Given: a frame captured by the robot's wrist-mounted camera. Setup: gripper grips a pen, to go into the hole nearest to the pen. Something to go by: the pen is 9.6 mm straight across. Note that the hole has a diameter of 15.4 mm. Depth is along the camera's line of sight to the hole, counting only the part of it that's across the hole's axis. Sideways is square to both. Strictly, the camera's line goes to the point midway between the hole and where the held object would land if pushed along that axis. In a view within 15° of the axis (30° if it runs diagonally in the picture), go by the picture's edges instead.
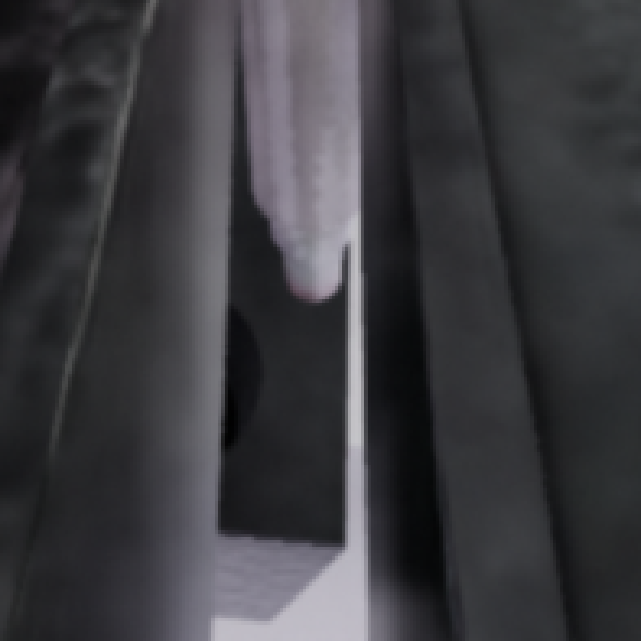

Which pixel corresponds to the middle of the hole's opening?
(178, 370)
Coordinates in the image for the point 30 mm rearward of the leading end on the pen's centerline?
(304, 23)
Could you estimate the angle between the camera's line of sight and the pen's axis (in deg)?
37 deg
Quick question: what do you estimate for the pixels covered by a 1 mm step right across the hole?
11.1
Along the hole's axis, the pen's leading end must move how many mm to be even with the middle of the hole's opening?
11.4 mm
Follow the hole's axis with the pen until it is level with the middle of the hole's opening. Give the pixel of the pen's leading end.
(289, 331)
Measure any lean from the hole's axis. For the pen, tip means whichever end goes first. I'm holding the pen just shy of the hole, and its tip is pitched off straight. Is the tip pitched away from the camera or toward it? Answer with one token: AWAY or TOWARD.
TOWARD
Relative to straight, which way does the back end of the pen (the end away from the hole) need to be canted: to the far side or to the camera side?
Camera side
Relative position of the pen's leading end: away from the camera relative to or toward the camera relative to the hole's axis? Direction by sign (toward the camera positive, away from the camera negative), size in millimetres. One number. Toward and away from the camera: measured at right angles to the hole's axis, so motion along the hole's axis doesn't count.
-7.9
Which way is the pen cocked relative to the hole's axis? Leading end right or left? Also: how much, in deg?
Right, 18 deg
